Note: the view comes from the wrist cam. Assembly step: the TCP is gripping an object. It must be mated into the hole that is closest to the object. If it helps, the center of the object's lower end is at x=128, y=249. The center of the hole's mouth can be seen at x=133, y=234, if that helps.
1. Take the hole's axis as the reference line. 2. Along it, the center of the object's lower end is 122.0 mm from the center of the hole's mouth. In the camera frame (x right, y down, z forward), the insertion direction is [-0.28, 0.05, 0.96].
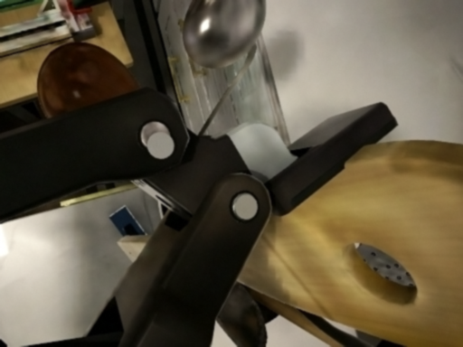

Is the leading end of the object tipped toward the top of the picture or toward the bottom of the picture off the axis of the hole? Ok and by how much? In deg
7.9° down
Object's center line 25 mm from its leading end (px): x=136, y=249
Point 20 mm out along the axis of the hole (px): x=133, y=236
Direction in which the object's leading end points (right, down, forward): [-0.49, 0.18, 0.85]
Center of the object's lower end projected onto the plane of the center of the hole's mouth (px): x=128, y=234
